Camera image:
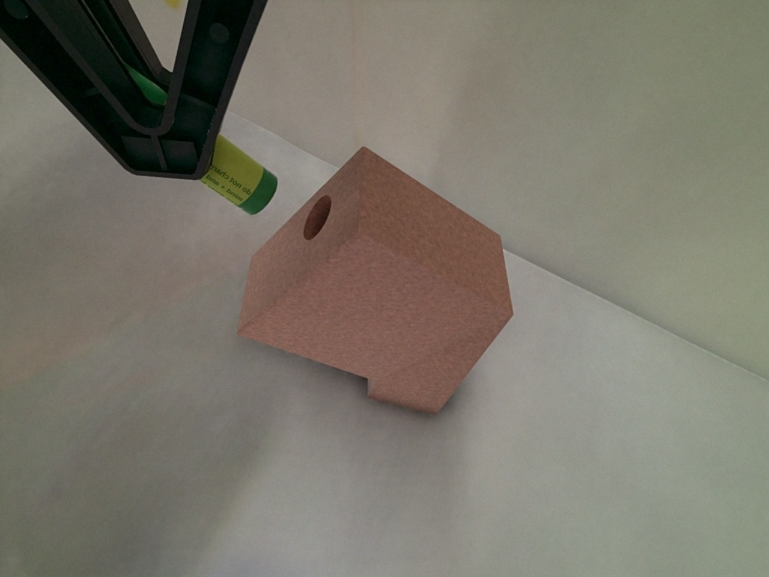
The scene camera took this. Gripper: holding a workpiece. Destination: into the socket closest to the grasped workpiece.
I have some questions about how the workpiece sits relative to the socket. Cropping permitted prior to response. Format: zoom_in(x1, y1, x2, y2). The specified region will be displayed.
zoom_in(140, 80, 350, 290)
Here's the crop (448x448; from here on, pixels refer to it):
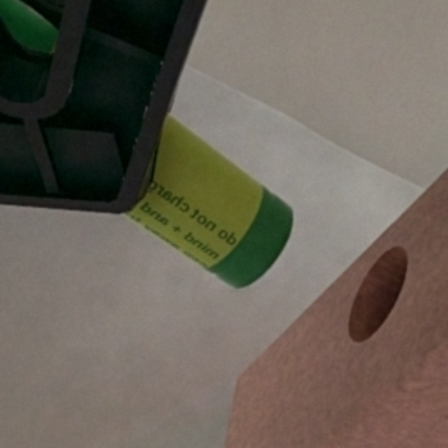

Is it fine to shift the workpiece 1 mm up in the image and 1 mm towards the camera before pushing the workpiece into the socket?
Not yet. Tilt the workpiece's rear end 8° down in the image and 6° away from the camera, pivoting on its leading end. Then make that move, and push it straight in.
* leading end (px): [271, 254]
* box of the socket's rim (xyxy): [348, 245, 407, 342]
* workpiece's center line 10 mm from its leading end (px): [189, 196]
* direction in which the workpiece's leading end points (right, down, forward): [0.64, 0.45, 0.62]
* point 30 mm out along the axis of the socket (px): [104, 150]
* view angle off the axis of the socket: 69°
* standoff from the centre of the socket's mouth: 12 mm
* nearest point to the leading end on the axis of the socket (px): [280, 243]
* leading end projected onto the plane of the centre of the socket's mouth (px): [367, 304]
